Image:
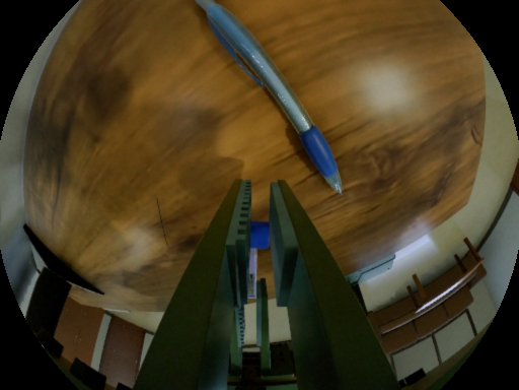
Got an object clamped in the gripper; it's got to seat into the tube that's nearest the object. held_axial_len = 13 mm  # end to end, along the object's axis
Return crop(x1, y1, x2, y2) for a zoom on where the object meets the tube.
crop(200, 190, 310, 300)
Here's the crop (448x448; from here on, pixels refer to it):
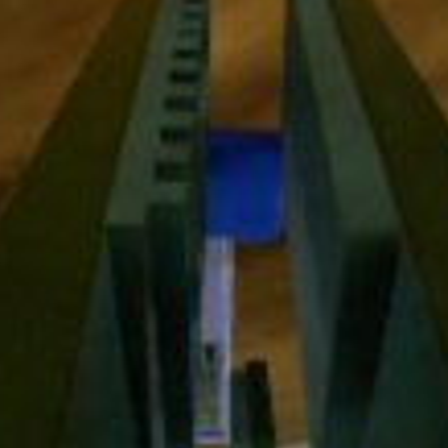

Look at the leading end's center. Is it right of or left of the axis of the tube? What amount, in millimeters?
6.0 mm right

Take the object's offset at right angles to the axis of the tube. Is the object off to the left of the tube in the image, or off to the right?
It's off to the right.

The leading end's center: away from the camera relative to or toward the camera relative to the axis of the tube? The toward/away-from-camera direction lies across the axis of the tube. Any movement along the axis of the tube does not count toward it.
toward

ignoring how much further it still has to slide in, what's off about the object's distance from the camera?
it's too close

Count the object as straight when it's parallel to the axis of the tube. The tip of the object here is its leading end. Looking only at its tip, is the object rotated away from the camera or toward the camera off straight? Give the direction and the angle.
Toward the camera, 17°

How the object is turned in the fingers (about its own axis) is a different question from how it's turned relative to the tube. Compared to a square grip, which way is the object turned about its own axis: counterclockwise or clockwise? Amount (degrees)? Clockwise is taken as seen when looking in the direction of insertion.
2° clockwise

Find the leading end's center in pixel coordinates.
(240, 230)

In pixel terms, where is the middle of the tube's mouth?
(192, 250)

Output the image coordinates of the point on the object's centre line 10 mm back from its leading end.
(241, 159)

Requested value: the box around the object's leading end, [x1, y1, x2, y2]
[199, 220, 279, 240]

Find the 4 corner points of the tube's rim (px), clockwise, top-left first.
(157, 239), (228, 239), (228, 262), (156, 262)

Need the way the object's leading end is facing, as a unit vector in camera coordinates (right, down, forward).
[-0.02, 0.93, 0.36]

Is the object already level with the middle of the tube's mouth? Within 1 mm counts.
no

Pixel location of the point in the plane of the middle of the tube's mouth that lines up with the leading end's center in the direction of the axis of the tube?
(239, 277)
